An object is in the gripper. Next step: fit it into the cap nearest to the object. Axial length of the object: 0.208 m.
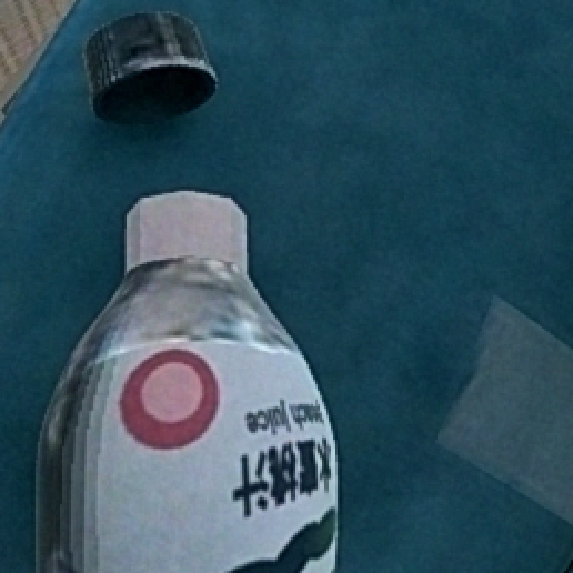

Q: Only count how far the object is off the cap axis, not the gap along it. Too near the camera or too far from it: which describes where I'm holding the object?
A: Too near the camera.

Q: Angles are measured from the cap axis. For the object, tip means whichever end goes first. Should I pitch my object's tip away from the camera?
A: No.

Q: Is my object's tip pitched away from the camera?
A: Yes.

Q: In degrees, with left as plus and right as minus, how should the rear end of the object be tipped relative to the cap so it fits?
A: -12°

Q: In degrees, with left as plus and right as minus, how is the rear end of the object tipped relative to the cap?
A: +12°

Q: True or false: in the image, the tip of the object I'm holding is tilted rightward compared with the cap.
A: True
